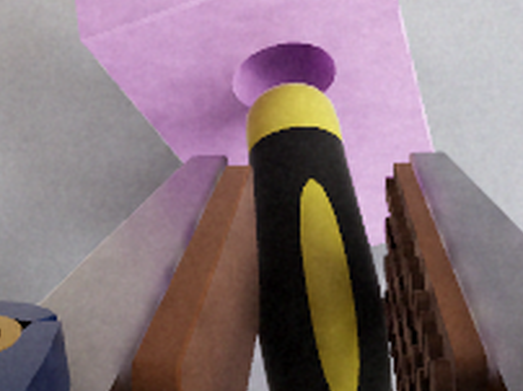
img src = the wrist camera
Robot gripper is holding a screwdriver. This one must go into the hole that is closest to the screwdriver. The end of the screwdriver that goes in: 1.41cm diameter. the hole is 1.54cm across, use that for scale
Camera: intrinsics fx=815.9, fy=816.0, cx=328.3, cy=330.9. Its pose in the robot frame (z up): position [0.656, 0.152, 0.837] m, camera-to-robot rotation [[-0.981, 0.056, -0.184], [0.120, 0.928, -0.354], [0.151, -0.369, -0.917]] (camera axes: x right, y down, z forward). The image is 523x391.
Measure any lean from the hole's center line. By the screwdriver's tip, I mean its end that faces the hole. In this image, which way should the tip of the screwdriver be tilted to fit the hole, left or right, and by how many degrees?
Left, 3 degrees
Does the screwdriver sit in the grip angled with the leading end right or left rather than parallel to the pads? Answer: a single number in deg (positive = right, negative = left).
-7
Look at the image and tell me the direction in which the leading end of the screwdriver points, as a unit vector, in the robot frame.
[0.02, -1.00, 0.00]
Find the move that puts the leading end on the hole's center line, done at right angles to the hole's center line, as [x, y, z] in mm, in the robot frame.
[-0.2, 0.0, -0.1]
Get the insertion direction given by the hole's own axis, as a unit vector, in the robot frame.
[0.08, -1.00, 0.00]
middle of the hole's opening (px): [284, 78]
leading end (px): [288, 100]
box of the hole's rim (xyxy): [232, 42, 335, 111]
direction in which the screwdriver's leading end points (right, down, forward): [-0.14, -0.93, 0.35]
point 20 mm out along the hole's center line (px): [310, 196]
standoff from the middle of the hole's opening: 3.9 mm
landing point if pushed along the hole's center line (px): [283, 78]
